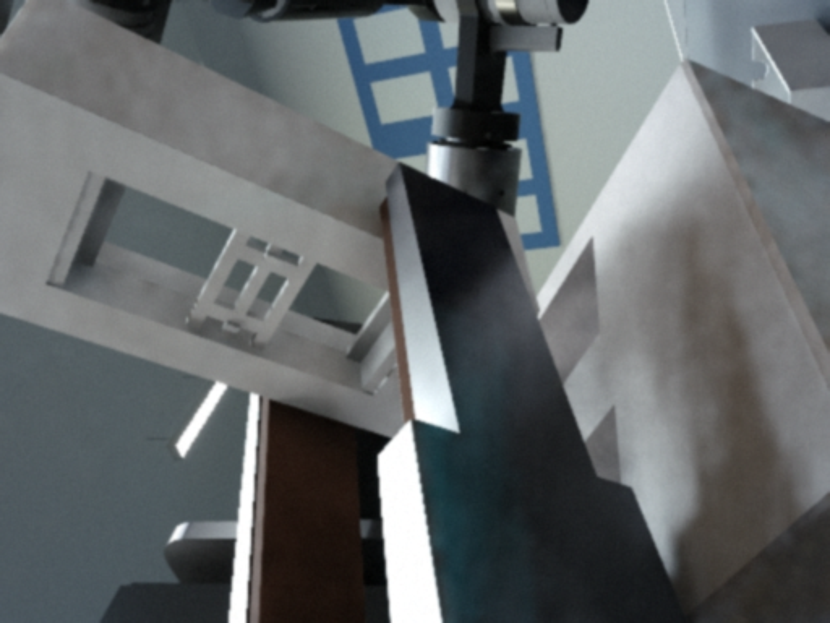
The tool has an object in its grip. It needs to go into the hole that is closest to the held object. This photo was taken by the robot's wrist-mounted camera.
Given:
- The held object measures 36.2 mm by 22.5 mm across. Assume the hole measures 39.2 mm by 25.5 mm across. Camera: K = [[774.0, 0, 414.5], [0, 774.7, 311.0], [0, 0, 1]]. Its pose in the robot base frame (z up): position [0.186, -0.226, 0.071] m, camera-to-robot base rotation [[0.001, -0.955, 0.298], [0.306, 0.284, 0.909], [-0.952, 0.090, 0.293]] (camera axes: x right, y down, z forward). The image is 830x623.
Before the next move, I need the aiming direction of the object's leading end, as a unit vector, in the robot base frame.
[-0.21, 0.72, -0.66]
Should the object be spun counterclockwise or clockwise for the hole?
Clockwise
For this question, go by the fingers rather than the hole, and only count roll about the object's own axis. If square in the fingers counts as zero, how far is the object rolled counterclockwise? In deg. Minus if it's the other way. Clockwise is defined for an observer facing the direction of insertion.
3
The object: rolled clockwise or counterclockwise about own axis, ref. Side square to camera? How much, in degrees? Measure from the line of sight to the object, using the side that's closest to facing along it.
34 deg clockwise
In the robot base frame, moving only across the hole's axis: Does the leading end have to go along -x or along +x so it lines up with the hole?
+x
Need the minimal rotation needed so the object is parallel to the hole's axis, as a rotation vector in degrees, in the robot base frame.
[-15, 2, 6]
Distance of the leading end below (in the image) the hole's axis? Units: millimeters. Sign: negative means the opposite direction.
0.5
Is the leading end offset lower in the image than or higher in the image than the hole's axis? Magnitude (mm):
0.5 mm lower
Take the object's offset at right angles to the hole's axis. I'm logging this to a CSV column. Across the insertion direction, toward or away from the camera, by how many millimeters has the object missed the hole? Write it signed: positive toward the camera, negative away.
2.0
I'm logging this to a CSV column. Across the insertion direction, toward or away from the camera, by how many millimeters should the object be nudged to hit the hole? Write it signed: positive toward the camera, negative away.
-2.0
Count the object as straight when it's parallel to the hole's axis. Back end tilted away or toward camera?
toward
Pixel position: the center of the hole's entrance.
x=542, y=361
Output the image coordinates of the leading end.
x=471, y=337
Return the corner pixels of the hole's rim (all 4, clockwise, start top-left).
x=592, y=234, x=604, y=325, x=492, y=484, x=497, y=386
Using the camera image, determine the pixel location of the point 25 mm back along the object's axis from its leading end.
x=338, y=284
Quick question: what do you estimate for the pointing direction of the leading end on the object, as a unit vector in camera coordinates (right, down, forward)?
[0.85, 0.34, 0.40]
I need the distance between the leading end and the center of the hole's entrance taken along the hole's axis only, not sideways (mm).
13.6
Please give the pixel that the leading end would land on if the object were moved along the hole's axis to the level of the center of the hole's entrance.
x=544, y=365
